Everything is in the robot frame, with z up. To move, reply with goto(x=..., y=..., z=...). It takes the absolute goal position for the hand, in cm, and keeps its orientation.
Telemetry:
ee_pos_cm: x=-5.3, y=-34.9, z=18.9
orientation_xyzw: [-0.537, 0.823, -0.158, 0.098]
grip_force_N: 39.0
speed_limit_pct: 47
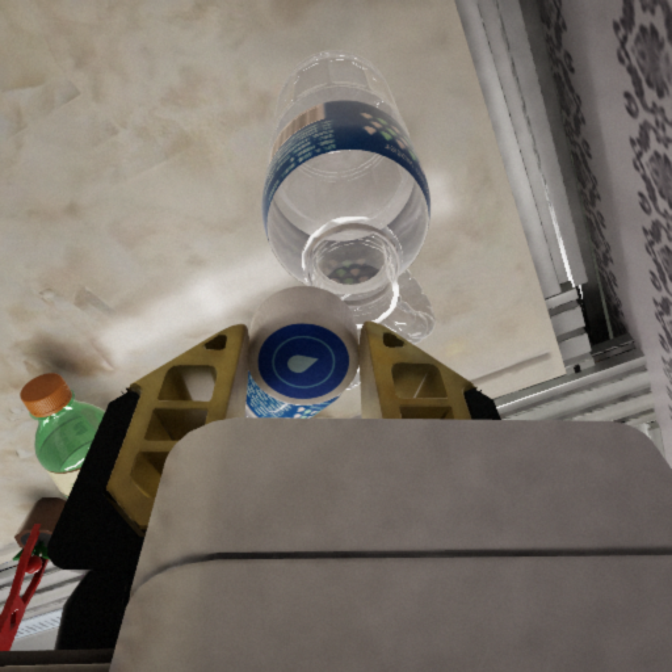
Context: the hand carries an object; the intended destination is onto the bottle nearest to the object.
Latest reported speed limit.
47%
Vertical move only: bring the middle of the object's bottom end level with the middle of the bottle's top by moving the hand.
goto(x=-5.3, y=-34.9, z=17.7)
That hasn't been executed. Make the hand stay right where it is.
goto(x=-5.3, y=-34.9, z=18.9)
